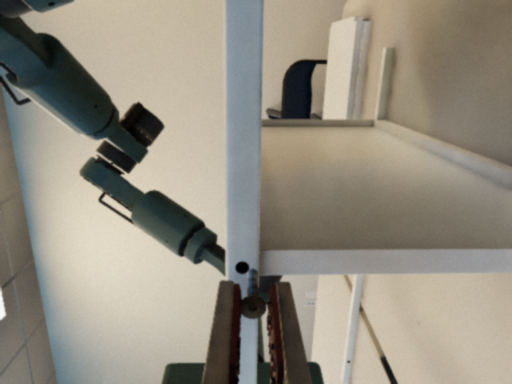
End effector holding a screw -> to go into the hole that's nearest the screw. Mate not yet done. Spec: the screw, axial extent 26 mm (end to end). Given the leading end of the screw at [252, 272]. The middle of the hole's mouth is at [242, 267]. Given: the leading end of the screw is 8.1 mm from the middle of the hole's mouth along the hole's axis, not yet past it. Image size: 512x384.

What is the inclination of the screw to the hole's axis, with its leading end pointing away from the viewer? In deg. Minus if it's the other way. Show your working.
If it were straight, the screw would be seen about 29° from end-on
It's seen about 30° from end-on
Its back end leans 30 - 29 = 1° away from the viewer, so its leading end points toward the viewer
=> -1
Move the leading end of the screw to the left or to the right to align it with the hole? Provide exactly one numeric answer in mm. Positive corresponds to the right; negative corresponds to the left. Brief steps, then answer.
Leading end at [252, 272], hole at [242, 267]
Gap along the axis ≈ 8.1 mm
Pushed straight in, it lands at [252, 264]
Its miss has a component of 9.8 px to the right
Scale that way ≈ 2.18 px/mm
Offset = 9.8 / 2.18 = 4.5 mm
=> -4.5
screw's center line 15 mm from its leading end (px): [252, 291]
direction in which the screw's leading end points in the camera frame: [-0.02, -0.32, 0.95]
